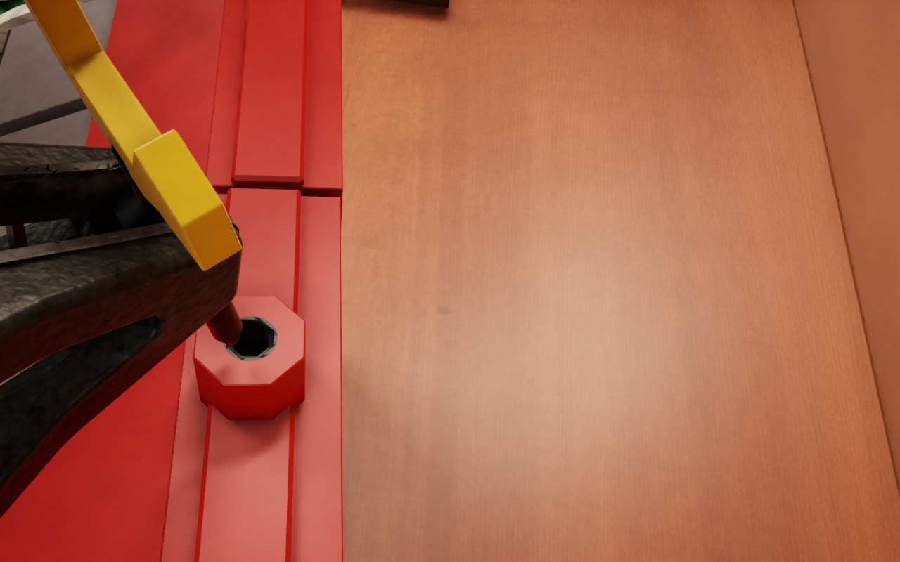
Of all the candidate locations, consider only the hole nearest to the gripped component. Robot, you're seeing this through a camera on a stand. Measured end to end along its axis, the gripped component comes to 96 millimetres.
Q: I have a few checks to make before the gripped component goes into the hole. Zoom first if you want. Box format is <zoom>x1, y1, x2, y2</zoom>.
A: <zoom>170, 260, 310, 400</zoom>
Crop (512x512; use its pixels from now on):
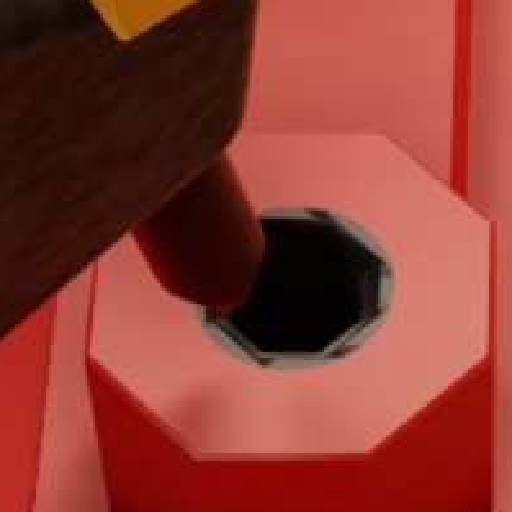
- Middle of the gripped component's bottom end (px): [227, 291]
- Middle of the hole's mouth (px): [293, 287]
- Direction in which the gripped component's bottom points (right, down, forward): [-0.02, 0.42, 0.91]
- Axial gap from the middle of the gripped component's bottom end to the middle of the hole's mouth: 5.1 mm
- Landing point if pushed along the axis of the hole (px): [233, 343]
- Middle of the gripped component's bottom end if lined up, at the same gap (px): [289, 234]
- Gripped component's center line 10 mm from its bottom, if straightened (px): [215, 182]
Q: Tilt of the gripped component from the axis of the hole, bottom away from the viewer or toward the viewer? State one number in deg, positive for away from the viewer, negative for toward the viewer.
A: 11
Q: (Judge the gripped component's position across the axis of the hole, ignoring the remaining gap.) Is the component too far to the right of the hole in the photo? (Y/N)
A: N
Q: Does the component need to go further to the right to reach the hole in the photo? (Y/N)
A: Y
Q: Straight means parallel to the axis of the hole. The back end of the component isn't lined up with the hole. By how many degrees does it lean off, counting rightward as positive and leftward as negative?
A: -8°
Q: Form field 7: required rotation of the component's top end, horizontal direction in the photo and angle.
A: Right, 8°
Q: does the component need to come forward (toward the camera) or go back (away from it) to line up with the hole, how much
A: back, 3.3 mm
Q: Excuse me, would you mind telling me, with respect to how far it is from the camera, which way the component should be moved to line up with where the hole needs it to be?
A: Farther from the camera
